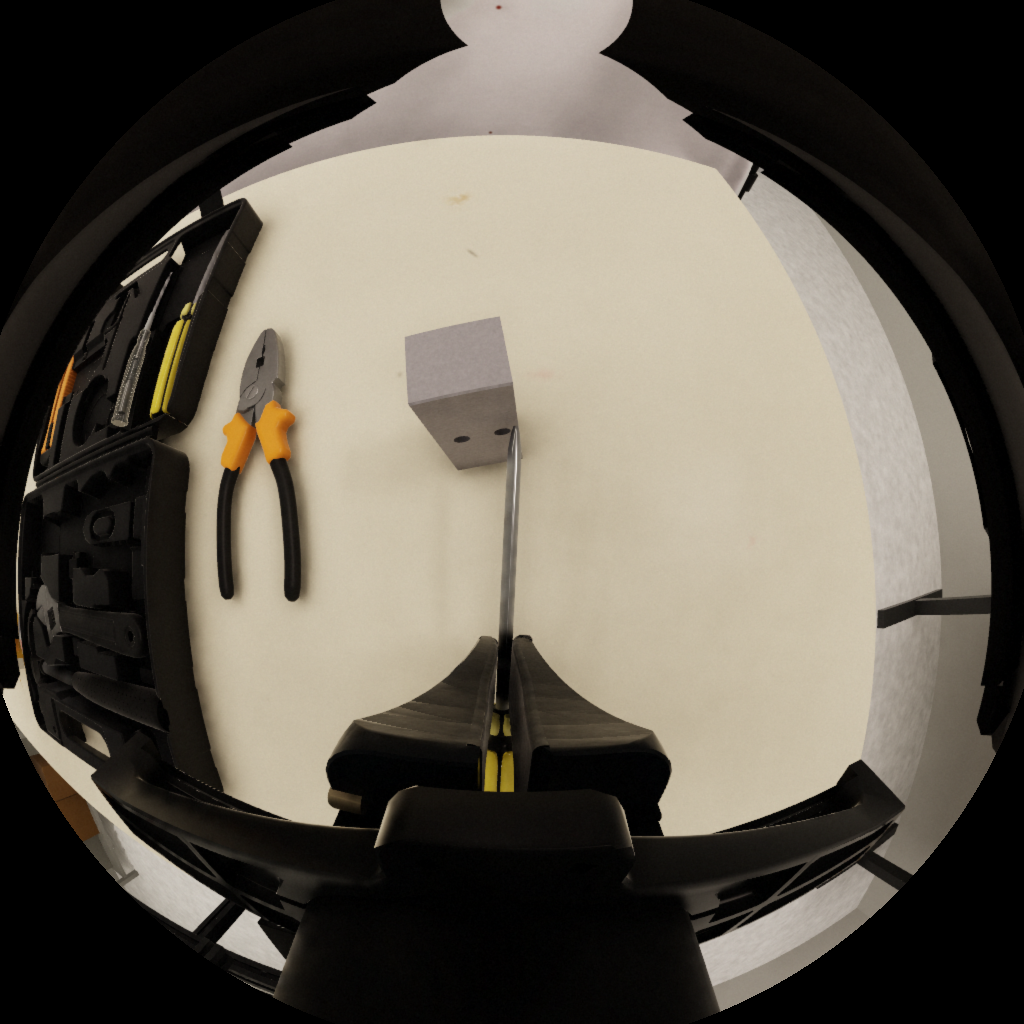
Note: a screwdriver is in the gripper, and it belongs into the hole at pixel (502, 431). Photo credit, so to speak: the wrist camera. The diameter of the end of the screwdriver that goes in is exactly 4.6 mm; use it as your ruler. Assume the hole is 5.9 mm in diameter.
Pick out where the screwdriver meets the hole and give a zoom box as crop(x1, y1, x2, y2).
crop(470, 380, 600, 510)
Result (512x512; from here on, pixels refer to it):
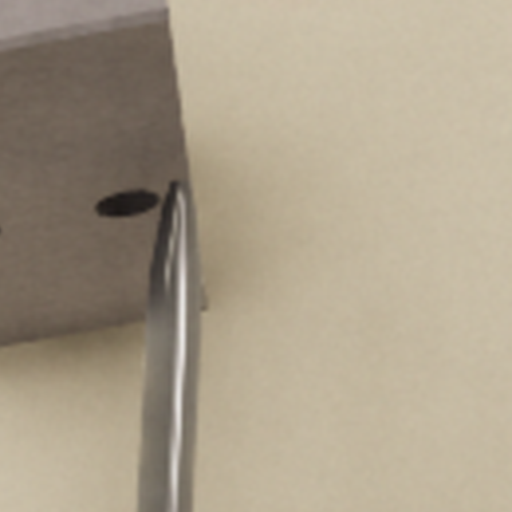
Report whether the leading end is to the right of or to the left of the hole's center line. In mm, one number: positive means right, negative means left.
4.8
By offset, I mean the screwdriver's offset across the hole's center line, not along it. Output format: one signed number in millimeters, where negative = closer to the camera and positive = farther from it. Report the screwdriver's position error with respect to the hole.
-8.8
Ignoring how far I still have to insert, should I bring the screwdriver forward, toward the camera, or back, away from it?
I should bring it back.
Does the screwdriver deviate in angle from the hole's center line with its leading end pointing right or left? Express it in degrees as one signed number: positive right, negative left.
12
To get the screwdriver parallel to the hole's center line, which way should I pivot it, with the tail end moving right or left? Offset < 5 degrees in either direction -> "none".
right
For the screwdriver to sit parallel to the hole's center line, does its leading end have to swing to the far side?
yes
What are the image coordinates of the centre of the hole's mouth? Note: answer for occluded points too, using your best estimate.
(127, 204)
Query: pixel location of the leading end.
(180, 182)
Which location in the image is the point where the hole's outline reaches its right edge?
(160, 198)
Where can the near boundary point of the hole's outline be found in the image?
(124, 191)
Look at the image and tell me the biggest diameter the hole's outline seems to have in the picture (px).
67 px
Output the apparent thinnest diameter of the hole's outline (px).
25 px
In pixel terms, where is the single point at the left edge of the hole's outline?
(94, 210)
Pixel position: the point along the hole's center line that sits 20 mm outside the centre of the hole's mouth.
(163, 418)
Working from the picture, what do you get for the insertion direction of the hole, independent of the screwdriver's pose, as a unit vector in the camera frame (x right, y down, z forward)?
[-0.16, -0.97, 0.17]
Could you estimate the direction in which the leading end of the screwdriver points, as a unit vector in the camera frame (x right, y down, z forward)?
[0.05, -1.00, 0.07]
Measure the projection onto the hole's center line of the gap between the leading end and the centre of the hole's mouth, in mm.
2.5 mm
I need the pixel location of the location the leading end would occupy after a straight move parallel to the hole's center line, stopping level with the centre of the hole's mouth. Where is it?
(175, 155)
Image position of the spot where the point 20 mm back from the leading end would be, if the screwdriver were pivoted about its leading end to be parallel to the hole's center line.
(221, 412)
